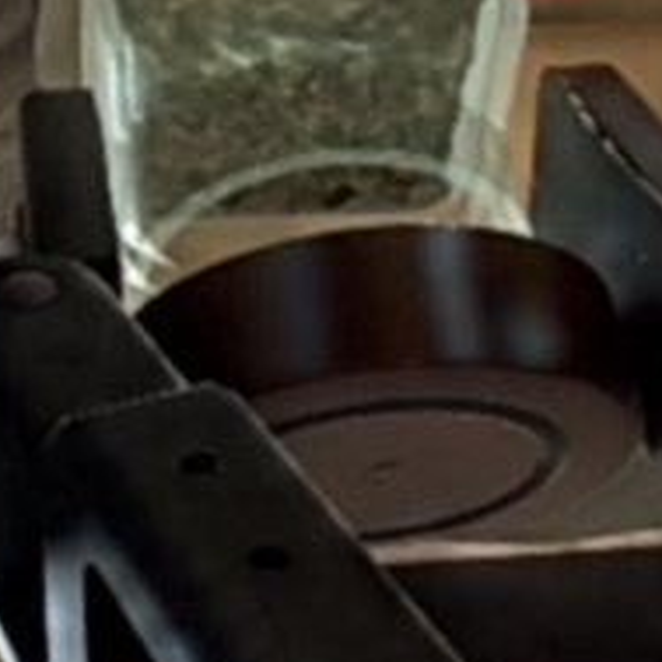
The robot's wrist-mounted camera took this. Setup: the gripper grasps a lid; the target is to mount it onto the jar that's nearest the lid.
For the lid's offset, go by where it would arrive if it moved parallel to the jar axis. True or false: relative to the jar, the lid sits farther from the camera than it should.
False

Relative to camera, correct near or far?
Far

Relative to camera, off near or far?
Near

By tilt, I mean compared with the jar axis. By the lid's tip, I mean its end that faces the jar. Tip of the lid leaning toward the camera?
Yes

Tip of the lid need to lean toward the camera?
No

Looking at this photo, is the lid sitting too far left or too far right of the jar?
It's sitting too far right.

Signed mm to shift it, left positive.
1.6 mm

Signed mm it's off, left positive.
-1.6 mm

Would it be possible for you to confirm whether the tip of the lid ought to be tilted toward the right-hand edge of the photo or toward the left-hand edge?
It ought to be tilted toward the left-hand edge.
